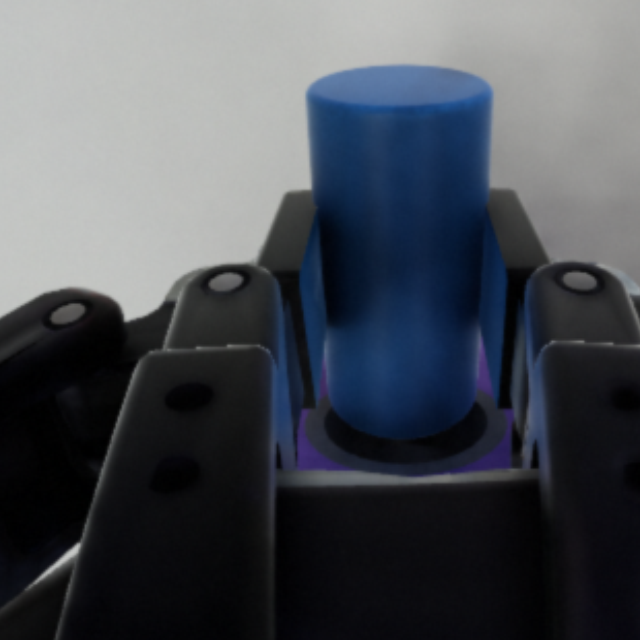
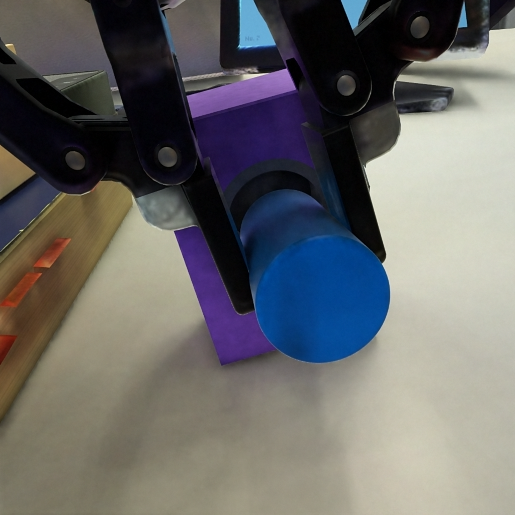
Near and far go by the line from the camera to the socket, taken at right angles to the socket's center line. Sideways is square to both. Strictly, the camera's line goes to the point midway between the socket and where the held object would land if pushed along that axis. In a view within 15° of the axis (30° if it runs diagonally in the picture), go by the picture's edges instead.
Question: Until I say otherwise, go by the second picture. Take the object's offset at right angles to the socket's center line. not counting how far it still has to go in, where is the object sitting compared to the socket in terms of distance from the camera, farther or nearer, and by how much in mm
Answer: farther, 4.9 mm

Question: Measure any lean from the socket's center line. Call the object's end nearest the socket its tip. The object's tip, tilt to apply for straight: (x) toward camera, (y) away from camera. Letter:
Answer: x

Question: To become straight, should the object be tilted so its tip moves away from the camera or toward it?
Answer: It should be tilted so its tip moves toward the camera.

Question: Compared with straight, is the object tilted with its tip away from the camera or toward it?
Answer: It's tilted with its tip away from the camera.
